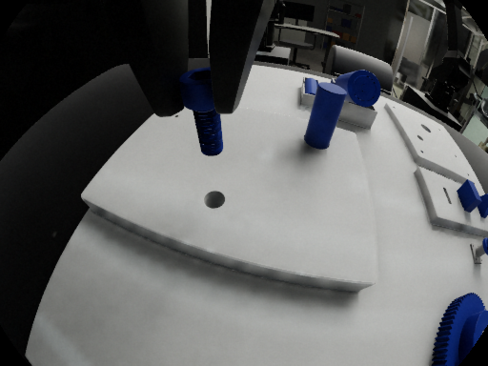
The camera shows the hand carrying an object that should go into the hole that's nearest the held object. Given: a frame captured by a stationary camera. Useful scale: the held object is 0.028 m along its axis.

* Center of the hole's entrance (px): [214, 199]
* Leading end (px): [212, 149]
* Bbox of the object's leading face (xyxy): [201, 141, 223, 157]
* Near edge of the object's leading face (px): [213, 157]
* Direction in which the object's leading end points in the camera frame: [-0.01, 0.58, 0.82]
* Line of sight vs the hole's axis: 35 degrees
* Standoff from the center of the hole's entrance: 24 mm
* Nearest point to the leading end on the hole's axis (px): [207, 159]
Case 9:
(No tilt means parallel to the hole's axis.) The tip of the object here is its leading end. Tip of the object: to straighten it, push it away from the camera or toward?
Toward
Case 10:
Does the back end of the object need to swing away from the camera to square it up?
Yes
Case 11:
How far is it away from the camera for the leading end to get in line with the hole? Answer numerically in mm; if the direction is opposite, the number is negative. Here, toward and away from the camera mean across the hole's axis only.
-5
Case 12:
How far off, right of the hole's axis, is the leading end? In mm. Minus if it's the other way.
+2
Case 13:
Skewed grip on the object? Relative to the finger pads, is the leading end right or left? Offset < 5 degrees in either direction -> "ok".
ok
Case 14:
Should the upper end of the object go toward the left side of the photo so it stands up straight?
No
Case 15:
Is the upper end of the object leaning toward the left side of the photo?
Yes
